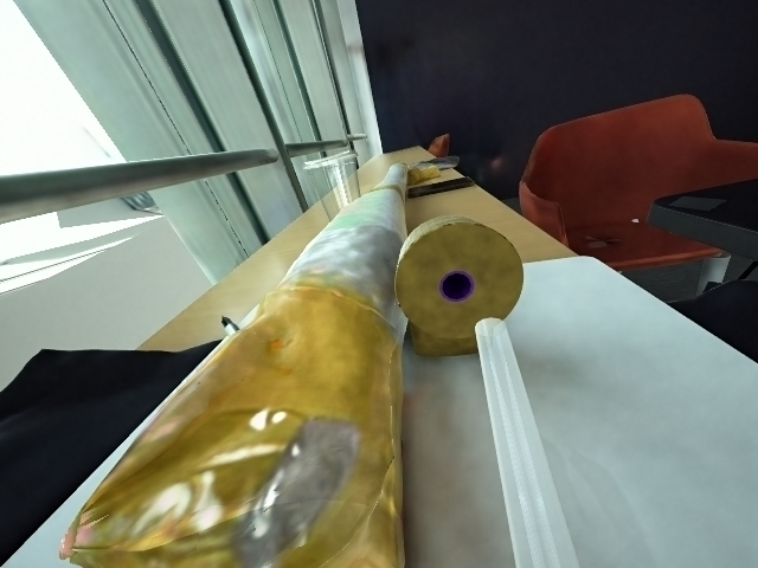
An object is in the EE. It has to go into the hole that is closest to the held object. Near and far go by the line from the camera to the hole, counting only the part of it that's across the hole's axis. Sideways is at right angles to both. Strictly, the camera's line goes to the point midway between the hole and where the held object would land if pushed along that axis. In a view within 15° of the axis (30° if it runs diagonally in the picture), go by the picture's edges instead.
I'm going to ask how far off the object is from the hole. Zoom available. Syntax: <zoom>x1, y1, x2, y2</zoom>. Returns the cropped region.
<zoom>380, 170, 690, 480</zoom>
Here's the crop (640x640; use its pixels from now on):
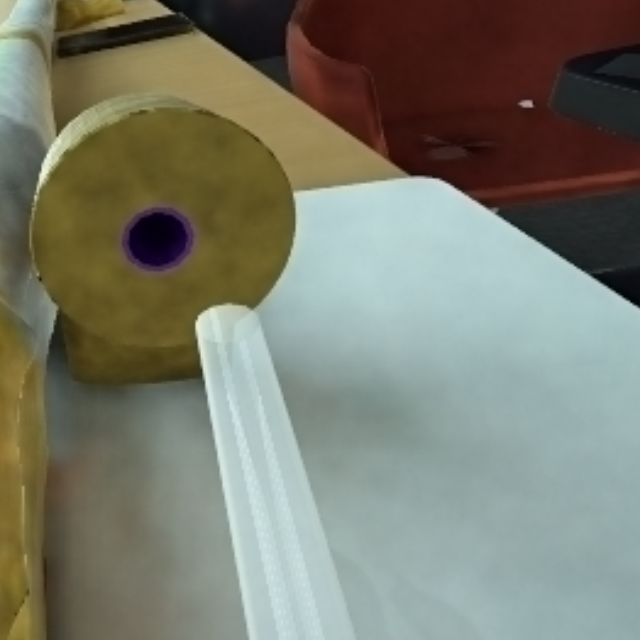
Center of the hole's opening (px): (157, 240)
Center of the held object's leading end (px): (227, 324)
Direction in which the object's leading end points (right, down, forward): [0.18, -0.63, 0.76]
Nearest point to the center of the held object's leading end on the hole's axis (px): (212, 358)
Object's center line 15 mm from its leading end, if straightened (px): (291, 436)
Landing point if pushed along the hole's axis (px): (165, 216)
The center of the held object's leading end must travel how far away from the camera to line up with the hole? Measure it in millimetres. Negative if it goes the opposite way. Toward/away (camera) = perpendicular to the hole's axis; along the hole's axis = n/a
3
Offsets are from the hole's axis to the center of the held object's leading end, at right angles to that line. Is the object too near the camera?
Yes
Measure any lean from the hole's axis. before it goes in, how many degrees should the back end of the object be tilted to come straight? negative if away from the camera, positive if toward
+14°
